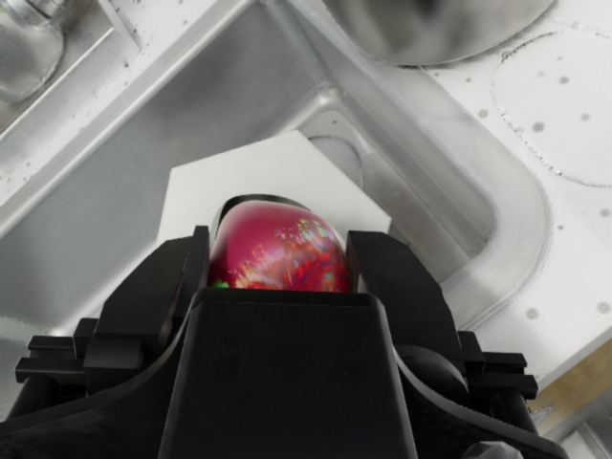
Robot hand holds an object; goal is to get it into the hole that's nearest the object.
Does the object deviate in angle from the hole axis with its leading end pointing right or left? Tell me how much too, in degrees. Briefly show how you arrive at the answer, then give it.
Leading end at (278, 266)
30 mm back along its center line: (277, 287)
If it were straight, that would be at (276, 290)
The difference has a component of 1.2 px right
At about 4.1 px/mm, that's 1.2 / 4.1 = 0.3 mm
Its back end leans asin(0.3 / 30) = 1° that way, so its leading end points left
Answer: left, 1°
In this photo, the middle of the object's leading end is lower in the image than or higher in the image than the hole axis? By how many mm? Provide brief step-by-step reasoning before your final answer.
Leading end at (278, 266), hole at (268, 256)
Gap along the axis ≈ 22.9 mm
Pushed straight in, it lands at (279, 253)
Its miss has a component of 3.4 px up in the image
Scale that way ≈ 3.01 px/mm
Offset = 3.4 / 3.01 = 1.1 mm
Answer: higher, 1.1 mm
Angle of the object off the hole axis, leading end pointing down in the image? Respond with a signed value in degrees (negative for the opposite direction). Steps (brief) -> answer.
Leading end at (278, 266)
30 mm back along its center line: (277, 287)
If it were straight, that would be at (276, 290)
The difference has a component of 2.9 px up in the image
At about 4.0 px/mm, that's 2.9 / 4.0 = 0.7 mm
Its back end leans asin(0.7 / 30) = 1° that way, so its leading end points down in the image
Answer: 1
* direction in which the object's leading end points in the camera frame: [-0.04, -0.11, 0.99]
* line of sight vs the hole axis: 10°
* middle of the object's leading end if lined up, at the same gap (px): (266, 270)
